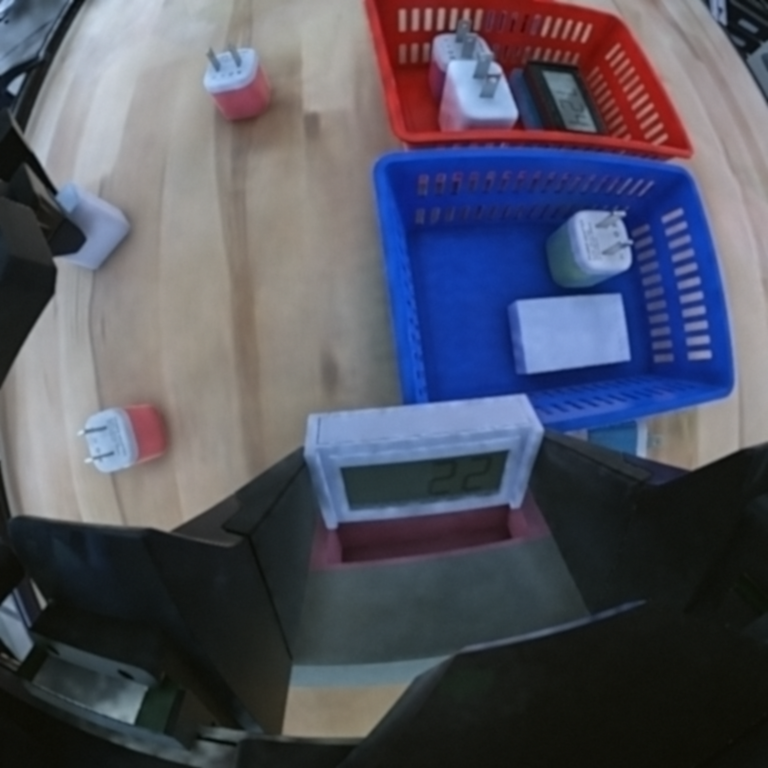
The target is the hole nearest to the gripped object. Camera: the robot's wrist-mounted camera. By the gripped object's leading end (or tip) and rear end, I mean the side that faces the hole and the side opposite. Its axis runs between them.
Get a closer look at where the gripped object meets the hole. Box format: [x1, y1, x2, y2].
[260, 330, 580, 650]
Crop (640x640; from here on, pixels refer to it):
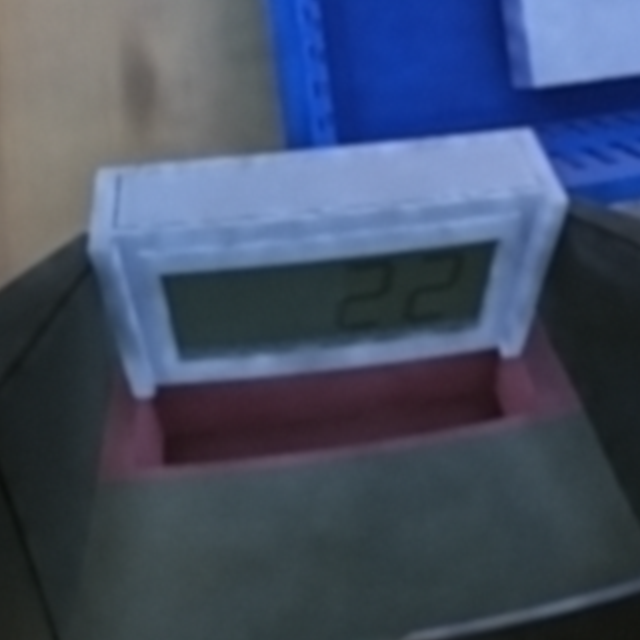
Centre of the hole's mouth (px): (332, 395)
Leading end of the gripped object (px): (326, 343)
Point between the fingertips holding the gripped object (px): (322, 258)
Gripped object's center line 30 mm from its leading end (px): (328, 204)
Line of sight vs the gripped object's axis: 35 deg
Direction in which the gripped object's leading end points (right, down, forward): [0.06, 0.79, 0.60]
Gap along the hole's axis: 9.8 mm
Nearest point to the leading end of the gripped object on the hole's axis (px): (329, 358)
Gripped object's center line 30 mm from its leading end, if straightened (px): (311, 191)
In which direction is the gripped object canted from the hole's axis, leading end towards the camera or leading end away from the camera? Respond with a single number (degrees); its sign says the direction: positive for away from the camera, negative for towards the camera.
+5
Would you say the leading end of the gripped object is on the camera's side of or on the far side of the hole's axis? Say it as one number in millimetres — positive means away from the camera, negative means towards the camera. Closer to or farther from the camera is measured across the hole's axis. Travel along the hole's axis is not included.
+3.0
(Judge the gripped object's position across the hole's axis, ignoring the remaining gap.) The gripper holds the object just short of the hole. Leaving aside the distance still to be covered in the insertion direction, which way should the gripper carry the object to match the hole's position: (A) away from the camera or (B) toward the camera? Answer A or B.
B
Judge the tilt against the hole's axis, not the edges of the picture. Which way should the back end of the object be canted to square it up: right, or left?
It should be canted left.
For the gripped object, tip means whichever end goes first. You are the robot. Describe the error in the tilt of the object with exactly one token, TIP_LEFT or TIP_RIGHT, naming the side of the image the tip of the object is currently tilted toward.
TIP_LEFT
